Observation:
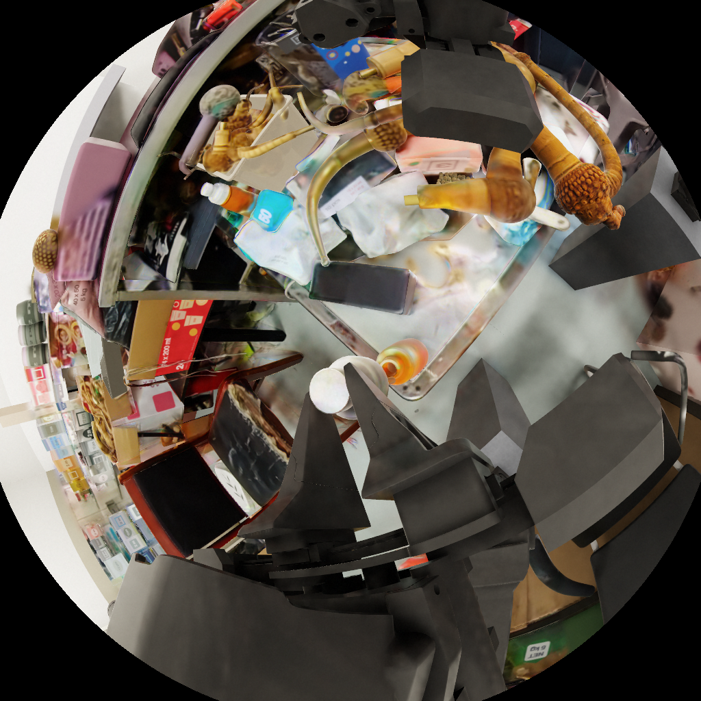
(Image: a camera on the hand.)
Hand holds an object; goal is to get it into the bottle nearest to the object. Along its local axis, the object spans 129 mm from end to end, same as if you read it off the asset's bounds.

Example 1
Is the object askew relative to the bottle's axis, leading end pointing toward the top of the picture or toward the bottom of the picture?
Down
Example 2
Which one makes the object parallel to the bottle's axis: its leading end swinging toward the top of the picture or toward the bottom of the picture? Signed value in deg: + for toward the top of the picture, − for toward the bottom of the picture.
11
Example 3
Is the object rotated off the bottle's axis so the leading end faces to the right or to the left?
Left
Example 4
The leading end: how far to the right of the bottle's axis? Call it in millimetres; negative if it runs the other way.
5.2
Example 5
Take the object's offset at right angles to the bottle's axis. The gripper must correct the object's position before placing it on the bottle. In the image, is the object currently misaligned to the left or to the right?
To the right
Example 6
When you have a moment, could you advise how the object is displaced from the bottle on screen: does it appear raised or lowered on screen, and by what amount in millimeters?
Lowered, 9.0 mm
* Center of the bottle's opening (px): [388, 369]
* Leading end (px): [392, 380]
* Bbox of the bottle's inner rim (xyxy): [381, 362, 396, 376]
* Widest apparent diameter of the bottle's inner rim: 15 px
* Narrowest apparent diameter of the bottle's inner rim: 14 px
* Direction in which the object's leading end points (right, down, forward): [0.40, 0.07, 0.91]
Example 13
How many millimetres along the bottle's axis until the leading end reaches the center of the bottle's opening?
Unclear from this far: about 0 to 16 mm. A closer look would settle it.
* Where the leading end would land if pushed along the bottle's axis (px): [393, 379]
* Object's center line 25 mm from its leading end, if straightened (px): [384, 386]
